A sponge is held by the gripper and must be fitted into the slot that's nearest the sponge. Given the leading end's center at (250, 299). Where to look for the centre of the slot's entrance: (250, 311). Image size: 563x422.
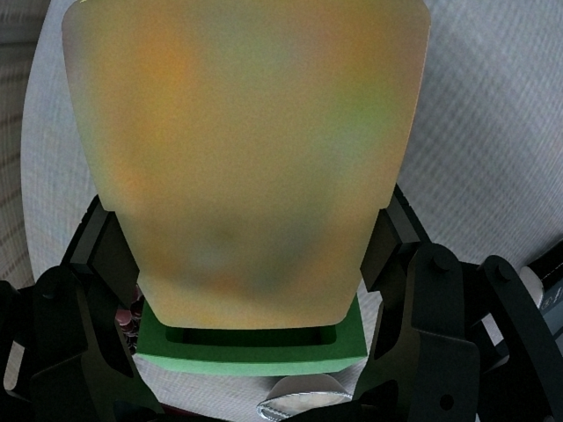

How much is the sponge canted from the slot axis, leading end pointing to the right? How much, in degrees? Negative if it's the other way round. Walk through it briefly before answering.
Leading end at (250, 299)
50 mm back along its center line: (245, 200)
If it were straight, that would be at (248, 225)
The difference has a component of 3.6 px to the left
At about 3.61 px/mm, that's 3.6 / 3.61 = 1.0 mm
Its back end leans asin(1.0 / 50) = 1° that way, so its leading end points to the right
=> 1
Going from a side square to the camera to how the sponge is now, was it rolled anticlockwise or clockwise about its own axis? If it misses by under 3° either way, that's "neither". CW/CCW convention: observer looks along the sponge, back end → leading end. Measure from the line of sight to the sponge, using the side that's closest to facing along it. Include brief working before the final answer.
Across its leading end, its midline runs from (166, 297) to (336, 295)
Square to the camera, that would run from (165, 301) to (335, 291)
So it's rolled about 4° clockwise
=> clockwise
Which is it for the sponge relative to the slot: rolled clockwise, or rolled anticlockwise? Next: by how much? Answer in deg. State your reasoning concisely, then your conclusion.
Across its leading end, its midline runs from (166, 297) to (336, 295)
Matched to the slot, that would run from (166, 296) to (336, 296)
So it's rolled about 1° anticlockwise
=> 1° anticlockwise
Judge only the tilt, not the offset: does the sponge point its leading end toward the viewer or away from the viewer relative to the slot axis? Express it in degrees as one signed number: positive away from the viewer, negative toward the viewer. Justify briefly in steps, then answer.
Leading end at (250, 299)
50 mm back along its center line: (245, 200)
If it were straight, that would be at (248, 225)
The difference has a component of 26.8 px away from the viewer
At about 2.73 px/mm, that's 26.8 / 2.73 = 9.8 mm
Its back end leans asin(9.8 / 50) = 11° that way, so its leading end points toward the viewer
=> -11
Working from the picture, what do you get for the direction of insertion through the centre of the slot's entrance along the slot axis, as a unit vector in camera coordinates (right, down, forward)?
[-0.08, 0.66, 0.75]
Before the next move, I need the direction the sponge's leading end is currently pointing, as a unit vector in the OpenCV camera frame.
[-0.04, 0.79, 0.61]
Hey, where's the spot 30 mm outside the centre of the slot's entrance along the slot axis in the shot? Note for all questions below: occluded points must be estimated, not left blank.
(249, 282)
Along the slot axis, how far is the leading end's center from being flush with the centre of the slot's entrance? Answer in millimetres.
10.7 mm
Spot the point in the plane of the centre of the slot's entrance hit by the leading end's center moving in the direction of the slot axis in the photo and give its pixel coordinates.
(251, 307)
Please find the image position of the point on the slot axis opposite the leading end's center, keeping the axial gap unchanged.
(250, 302)
